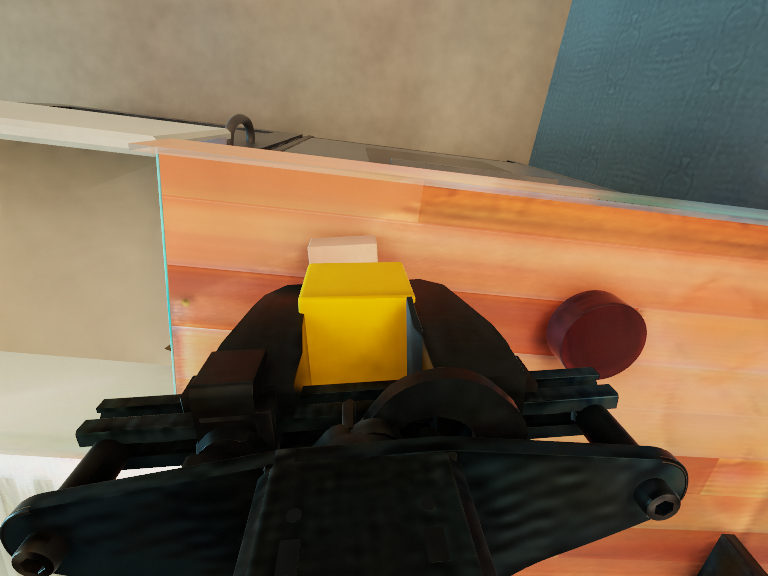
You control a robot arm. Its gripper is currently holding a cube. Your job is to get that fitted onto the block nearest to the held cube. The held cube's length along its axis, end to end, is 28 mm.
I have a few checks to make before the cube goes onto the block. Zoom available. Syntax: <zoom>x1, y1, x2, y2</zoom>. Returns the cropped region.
<zoom>250, 150, 520, 420</zoom>
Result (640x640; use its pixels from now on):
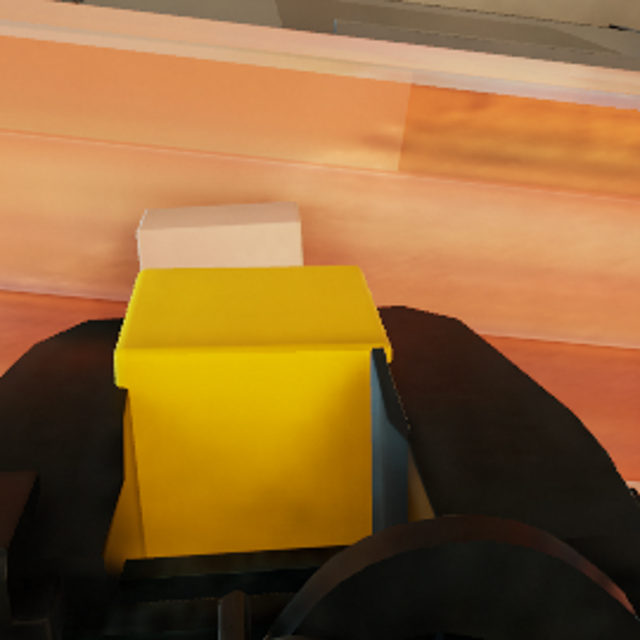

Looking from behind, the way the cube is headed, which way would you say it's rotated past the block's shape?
Clockwise.

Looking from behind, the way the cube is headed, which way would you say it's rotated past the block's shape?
Clockwise.

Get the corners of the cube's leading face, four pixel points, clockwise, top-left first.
(138, 266), (361, 263), (356, 458), (149, 464)

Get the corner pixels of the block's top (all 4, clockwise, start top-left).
(134, 230), (301, 221), (308, 371), (151, 381)

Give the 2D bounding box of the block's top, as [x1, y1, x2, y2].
[134, 221, 308, 381]

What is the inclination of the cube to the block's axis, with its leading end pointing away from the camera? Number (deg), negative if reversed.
1

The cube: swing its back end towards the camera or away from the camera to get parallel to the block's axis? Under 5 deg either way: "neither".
neither

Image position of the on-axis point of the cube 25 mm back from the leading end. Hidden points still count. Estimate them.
(255, 458)

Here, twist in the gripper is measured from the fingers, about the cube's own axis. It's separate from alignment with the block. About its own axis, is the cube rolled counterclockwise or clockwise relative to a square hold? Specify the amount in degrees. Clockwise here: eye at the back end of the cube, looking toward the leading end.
Clockwise, 2 deg

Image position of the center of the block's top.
(224, 303)

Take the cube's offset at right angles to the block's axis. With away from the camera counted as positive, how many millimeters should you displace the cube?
8.7 mm

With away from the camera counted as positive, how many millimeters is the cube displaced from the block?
-8.7 mm

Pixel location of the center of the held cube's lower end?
(252, 366)
